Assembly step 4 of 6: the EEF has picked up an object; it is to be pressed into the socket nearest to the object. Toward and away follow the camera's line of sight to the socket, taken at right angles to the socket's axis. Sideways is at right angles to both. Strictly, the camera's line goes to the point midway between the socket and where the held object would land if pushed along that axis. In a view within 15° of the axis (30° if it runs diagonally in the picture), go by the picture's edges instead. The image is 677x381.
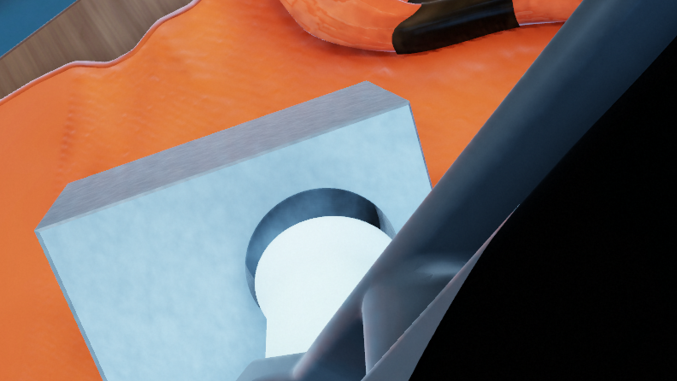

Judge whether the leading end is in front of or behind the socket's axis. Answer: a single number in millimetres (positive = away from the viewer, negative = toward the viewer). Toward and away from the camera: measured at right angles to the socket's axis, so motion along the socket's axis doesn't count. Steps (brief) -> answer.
Leading end at [331, 280], socket at [323, 264]
Gap along the axis ≈ 7.8 mm
Pushed straight in, it lands at [324, 267]
Its miss has a component of 3.1 px away from the viewer
Scale that way ≈ 4.6 px/mm
Offset = 3.1 / 4.6 = 0.7 mm
Final answer: 0.7
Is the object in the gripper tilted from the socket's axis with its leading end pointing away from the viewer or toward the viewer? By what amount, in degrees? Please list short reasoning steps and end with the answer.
Leading end at [331, 280]
10 mm back along its center line: [333, 310]
If it were straight, that would be at [340, 299]
The difference has a component of 8.4 px away from the viewer
At about 5.04 px/mm, that's 8.4 / 5.04 = 1.7 mm
Its tail end leans asin(1.7 / 10) = 10° that way, so its leading end points toward the viewer
Final answer: 10° toward
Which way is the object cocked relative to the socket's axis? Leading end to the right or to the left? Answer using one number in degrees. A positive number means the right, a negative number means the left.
11
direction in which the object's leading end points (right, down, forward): [0.00, -0.52, 0.86]
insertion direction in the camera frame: [-0.11, -0.30, 0.95]
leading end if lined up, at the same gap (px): [329, 277]
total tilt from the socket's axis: 15°
